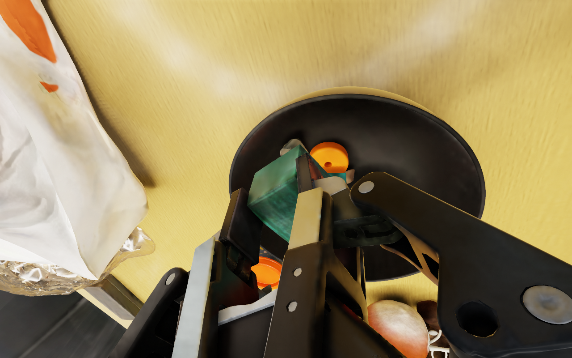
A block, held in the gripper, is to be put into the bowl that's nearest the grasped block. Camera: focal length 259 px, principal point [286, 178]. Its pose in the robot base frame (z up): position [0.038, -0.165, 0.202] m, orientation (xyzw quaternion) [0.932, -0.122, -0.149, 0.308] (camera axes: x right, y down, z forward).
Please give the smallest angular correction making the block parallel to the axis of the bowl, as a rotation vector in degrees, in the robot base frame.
[-3, -7, 0]
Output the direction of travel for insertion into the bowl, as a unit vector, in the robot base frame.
[0.00, 0.00, -1.00]
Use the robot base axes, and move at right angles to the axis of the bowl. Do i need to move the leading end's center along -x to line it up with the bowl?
no
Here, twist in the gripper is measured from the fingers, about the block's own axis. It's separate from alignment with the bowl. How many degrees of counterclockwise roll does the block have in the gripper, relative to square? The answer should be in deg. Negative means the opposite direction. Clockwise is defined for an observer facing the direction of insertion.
9
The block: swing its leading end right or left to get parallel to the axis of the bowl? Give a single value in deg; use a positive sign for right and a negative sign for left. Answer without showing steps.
7
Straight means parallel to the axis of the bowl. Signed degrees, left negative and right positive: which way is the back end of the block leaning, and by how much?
+7°
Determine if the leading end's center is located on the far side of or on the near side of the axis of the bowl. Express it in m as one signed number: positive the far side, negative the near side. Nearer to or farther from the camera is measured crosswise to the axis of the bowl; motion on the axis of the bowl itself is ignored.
-0.0333
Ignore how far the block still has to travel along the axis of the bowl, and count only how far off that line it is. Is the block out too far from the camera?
No
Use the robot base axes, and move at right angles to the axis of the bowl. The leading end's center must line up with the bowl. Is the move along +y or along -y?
-y
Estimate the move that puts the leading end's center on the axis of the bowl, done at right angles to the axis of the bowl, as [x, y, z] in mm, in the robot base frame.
[18.8, -42.6, 0.0]
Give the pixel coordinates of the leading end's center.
[296, 178]
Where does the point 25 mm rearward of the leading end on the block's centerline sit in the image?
[294, 207]
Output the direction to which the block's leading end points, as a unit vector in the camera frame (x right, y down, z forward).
[0.08, -0.63, 0.78]
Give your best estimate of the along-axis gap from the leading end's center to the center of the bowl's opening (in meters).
0.0105 m
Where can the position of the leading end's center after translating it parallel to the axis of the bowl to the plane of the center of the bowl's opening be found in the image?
[299, 169]
